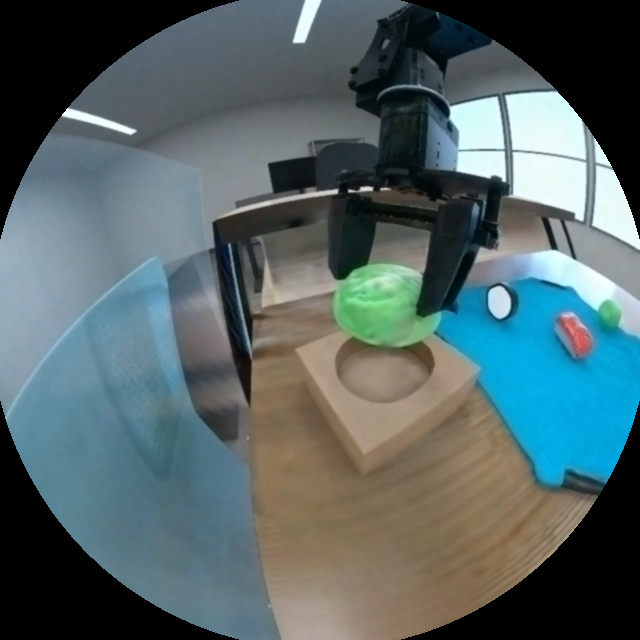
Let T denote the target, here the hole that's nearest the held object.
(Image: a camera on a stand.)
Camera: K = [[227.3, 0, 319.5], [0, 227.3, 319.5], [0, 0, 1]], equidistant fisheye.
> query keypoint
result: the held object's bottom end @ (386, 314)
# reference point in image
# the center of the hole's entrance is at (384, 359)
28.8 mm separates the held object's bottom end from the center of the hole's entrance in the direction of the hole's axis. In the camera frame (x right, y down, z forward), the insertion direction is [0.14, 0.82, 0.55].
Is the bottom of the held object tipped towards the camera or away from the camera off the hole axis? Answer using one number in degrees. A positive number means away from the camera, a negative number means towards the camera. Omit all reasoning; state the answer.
-3
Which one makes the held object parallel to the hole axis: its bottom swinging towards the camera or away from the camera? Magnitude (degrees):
3° away
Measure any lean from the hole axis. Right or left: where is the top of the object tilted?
right
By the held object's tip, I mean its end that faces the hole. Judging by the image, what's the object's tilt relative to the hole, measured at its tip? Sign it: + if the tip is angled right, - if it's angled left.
-6°
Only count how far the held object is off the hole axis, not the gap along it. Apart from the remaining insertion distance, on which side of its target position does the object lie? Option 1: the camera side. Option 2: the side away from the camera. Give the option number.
2
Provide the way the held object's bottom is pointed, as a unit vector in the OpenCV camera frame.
[0.03, 0.85, 0.53]
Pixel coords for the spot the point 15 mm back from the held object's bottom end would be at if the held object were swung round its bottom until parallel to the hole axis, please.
(386, 290)
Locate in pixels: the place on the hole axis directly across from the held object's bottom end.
(386, 322)
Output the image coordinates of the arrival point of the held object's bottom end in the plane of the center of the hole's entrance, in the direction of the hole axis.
(385, 350)
